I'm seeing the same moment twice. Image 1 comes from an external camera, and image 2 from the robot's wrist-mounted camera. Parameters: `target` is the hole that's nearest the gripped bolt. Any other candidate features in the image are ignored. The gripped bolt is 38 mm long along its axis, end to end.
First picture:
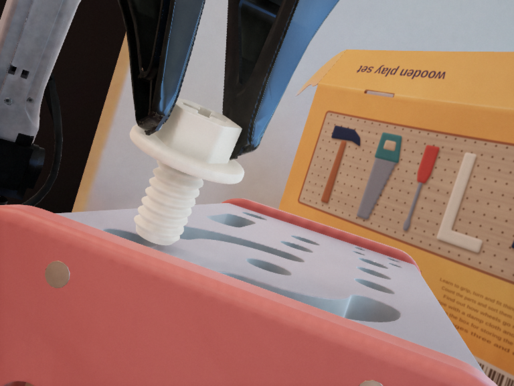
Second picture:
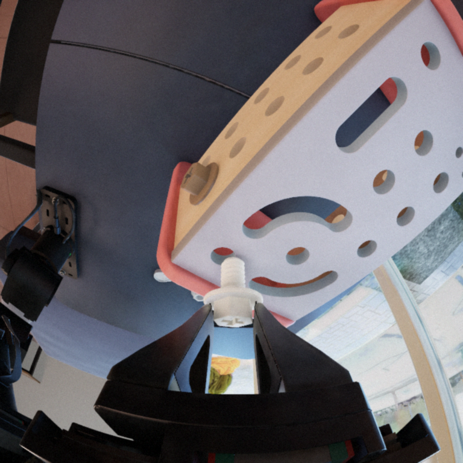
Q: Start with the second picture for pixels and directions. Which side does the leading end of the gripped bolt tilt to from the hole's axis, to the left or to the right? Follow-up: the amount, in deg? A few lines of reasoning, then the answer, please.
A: Leading end at [233, 261]
30 mm back along its center line: [234, 307]
If it were straight, that would be at [233, 302]
The difference has a component of 1.2 px to the right
At about 1.87 px/mm, that's 1.2 / 1.87 = 0.6 mm
Its back end leans asin(0.6 / 30) = 1° that way, so its leading end points to the left
Final answer: left, 1°
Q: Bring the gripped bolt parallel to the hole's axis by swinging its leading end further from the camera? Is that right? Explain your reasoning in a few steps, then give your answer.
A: Leading end at [233, 261]
30 mm back along its center line: [234, 307]
If it were straight, that would be at [233, 302]
The difference has a component of 6.4 px further from the camera
At about 1.03 px/mm, that's 6.4 / 1.03 = 6.2 mm
Its back end leans asin(6.2 / 30) = 12° that way, so its leading end points nearer to the camera
Final answer: yes
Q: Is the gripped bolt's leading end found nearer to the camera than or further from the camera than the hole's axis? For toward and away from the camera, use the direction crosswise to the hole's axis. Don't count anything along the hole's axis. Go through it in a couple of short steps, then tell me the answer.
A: The second picture: leading end at [233, 261], hole at [223, 256]
The first picture: leading end at [155, 235], hole at [130, 237]
Let g be the gap along the axis, d the offset away from the second picture's camera, and s the offset to the right in the second picture
s ≈ 6.5 mm
In the second picture it looks 2.8 mm out along the axis: 0.7 g + 0.71 d - 0.02 s = 2.8
In the first picture it looks 2.6 mm out along the axis: 0.98 g - 0.2 d + 0.05 s = 2.6
Solving: g = 2.6 mm, d = 1.5 mm
Final answer: further
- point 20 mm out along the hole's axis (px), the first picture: [150, 170]
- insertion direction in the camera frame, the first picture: [-0.31, 0.95, 0.06]
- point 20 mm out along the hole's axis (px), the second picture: [221, 281]
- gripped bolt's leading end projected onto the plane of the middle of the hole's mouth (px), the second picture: [233, 258]
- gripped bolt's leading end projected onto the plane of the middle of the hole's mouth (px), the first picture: [153, 243]
